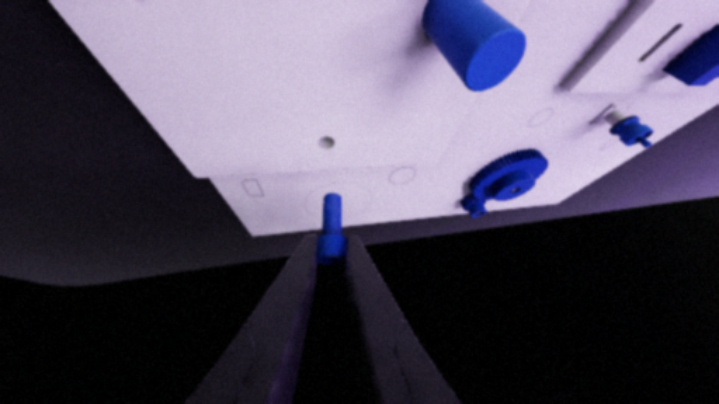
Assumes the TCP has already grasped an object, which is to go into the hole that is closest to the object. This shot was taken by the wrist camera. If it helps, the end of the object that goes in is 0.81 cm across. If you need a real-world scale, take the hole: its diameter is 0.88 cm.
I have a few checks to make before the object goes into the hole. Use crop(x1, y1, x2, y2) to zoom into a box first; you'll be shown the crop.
crop(190, 80, 410, 300)
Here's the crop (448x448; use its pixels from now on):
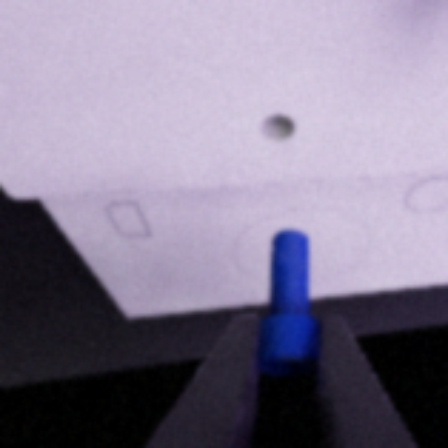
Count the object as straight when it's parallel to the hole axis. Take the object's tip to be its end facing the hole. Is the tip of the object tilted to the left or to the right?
The tip is tilted to the right.
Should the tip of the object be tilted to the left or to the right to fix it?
The tip should be tilted to the left.
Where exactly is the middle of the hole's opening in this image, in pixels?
[277, 128]
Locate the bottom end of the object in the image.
[290, 240]
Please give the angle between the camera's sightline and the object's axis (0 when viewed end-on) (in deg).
56
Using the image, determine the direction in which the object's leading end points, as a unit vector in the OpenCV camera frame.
[-0.05, -0.84, 0.55]
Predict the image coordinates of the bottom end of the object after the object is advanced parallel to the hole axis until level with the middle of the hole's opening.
[275, 122]
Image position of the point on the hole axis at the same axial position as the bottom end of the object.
[292, 245]
